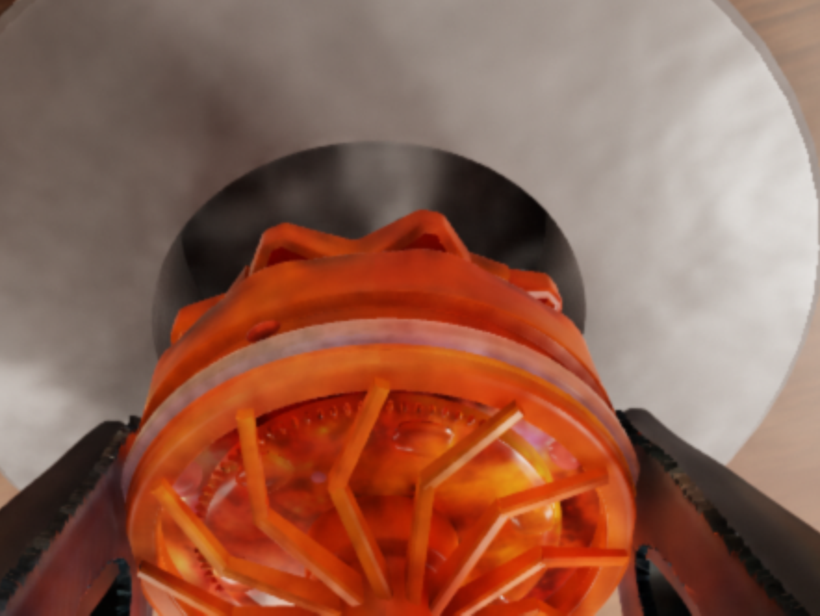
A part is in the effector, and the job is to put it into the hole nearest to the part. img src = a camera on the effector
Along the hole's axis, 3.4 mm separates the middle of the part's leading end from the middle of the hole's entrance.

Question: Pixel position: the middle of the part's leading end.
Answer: (373,376)
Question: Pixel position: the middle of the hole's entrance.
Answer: (369,333)
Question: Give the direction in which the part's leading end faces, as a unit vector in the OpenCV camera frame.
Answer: [-0.01, -0.50, 0.87]
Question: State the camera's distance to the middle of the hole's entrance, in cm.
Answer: 10.8 cm
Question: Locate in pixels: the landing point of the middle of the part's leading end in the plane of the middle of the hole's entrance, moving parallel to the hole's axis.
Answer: (372,357)
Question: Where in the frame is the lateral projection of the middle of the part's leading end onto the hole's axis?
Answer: (370,352)
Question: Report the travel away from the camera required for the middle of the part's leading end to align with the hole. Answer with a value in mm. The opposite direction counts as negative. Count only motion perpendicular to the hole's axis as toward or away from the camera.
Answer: -4
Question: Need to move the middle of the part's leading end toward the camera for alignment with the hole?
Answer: Yes
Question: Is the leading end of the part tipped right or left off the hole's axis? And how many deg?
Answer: 0 degrees
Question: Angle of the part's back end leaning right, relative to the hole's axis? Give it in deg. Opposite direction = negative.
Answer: 0
